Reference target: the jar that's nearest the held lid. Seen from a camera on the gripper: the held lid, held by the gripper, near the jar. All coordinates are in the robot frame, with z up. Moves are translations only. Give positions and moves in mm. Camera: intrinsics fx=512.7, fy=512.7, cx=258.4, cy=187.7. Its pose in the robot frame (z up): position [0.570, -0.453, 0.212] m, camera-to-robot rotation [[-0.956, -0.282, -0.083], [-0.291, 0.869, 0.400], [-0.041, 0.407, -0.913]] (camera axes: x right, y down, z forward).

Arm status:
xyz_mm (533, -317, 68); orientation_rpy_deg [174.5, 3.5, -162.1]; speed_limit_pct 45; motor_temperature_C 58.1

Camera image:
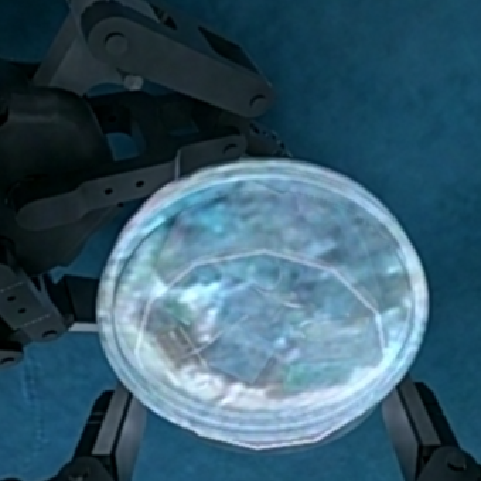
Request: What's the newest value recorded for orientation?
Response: [174.5, 3.5, -162.1]
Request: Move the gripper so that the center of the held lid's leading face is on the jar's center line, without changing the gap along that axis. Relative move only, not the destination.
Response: (-9, 31, 0)
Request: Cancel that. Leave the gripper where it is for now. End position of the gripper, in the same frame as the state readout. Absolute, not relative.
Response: (533, -317, 68)
